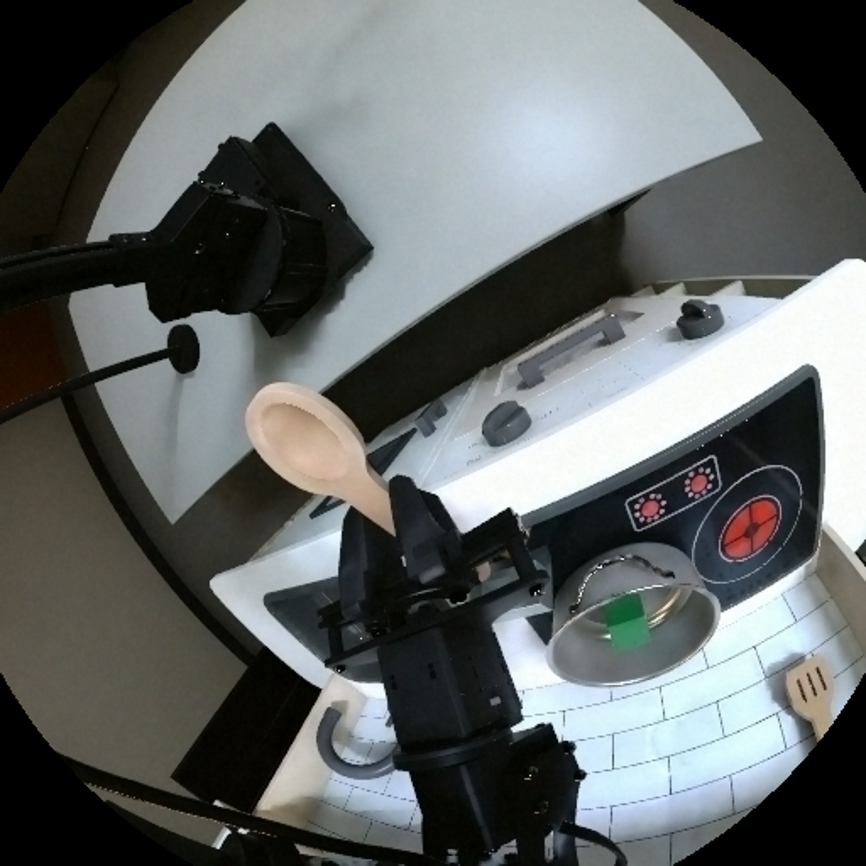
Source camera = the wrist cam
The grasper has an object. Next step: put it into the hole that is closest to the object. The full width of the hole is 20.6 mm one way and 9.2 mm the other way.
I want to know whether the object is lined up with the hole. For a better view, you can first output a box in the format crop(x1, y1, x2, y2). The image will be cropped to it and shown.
crop(400, 470, 570, 640)
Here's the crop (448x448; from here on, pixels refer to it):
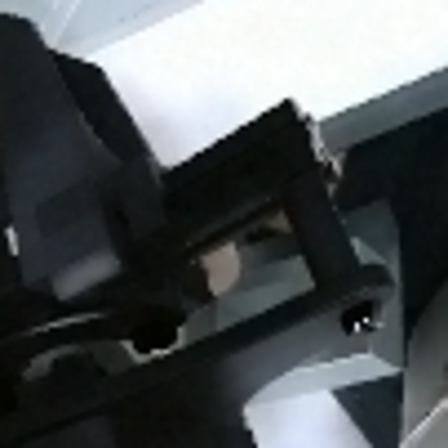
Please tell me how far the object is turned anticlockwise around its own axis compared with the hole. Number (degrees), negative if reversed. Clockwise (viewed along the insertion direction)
17
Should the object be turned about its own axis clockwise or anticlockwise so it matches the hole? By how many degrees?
Clockwise, 17 degrees
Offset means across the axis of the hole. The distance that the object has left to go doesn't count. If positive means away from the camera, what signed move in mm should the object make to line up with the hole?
-9.0 mm
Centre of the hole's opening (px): (256, 307)
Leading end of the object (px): (215, 280)
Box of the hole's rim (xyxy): [215, 277, 300, 336]
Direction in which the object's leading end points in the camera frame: [0.60, 0.63, 0.49]
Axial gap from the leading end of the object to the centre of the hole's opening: 6.7 mm
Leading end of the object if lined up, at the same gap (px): (242, 299)
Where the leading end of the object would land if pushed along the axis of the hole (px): (229, 288)
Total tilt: 4 degrees
